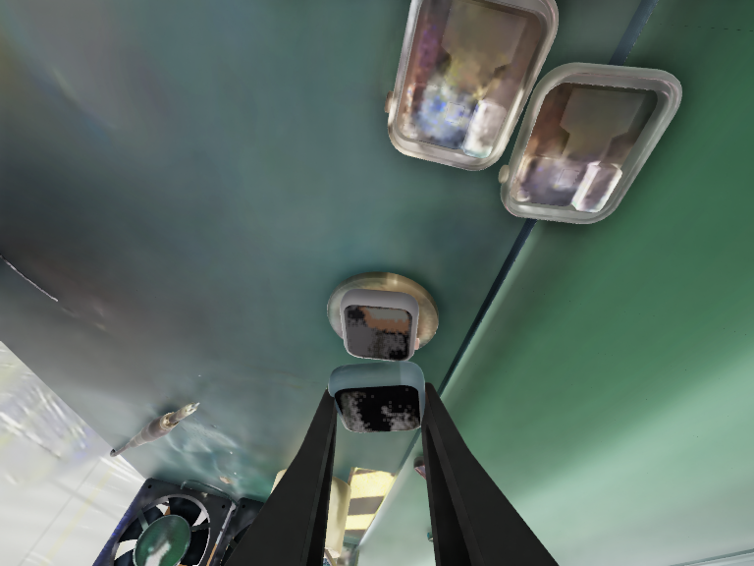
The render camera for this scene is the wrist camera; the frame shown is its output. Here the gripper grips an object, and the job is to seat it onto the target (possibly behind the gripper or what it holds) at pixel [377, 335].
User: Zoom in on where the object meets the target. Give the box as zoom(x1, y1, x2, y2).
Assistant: zoom(290, 260, 490, 460)
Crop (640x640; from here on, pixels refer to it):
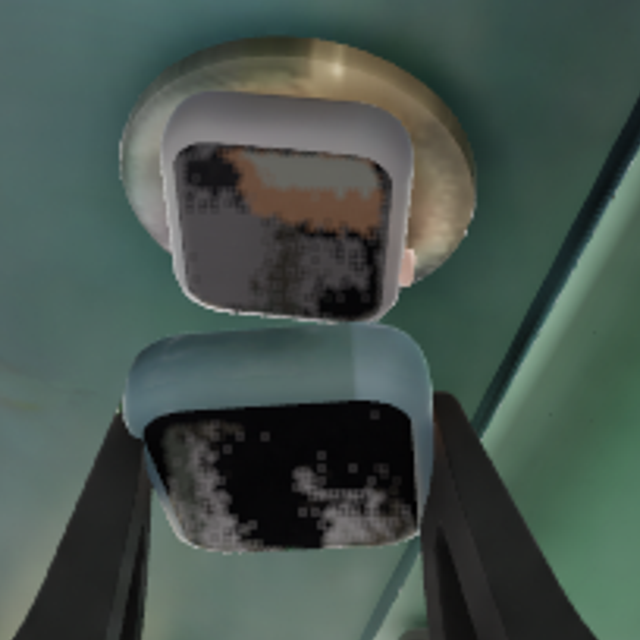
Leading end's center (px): (289, 418)
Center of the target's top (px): (281, 242)
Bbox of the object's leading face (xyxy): [116, 313, 431, 500]
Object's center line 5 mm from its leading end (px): (289, 454)
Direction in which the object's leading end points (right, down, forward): [0.00, -0.66, 0.75]
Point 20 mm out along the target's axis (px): (262, 356)
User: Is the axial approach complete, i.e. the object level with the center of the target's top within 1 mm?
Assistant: No
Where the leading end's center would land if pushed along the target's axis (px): (311, 261)
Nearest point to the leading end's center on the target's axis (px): (255, 399)
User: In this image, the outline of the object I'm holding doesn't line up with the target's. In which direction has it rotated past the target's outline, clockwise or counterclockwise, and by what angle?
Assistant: Counterclockwise, 6°.
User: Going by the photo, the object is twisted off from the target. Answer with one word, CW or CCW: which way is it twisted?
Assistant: CCW
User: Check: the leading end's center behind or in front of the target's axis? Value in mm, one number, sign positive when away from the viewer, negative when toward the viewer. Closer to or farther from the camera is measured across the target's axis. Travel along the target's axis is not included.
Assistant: 3
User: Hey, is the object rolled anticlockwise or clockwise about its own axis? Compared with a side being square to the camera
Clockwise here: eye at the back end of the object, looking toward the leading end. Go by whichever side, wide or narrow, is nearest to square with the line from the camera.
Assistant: Anticlockwise
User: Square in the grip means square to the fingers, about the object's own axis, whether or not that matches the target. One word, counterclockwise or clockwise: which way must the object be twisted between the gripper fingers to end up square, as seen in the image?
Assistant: clockwise
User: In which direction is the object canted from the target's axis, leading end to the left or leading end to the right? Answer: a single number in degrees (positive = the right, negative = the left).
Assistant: -8
